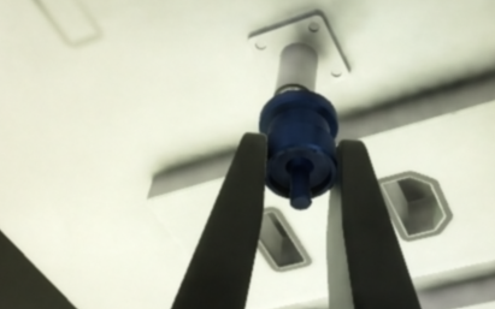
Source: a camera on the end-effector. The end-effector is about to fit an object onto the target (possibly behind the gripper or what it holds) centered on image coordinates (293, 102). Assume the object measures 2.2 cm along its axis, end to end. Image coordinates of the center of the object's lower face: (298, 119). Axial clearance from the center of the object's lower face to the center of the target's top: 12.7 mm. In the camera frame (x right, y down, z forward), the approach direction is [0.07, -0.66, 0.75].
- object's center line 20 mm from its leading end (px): (300, 195)
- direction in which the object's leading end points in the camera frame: [-0.02, -0.66, 0.75]
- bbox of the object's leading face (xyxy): [259, 87, 337, 148]
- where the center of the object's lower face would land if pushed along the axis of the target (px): (303, 78)

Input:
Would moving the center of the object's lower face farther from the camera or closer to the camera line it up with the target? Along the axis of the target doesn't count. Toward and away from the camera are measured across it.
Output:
farther
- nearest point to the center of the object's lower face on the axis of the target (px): (288, 143)
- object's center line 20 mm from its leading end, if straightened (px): (289, 195)

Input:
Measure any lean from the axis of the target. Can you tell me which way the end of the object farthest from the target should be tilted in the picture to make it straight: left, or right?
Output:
Left

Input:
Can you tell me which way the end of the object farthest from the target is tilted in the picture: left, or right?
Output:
Right
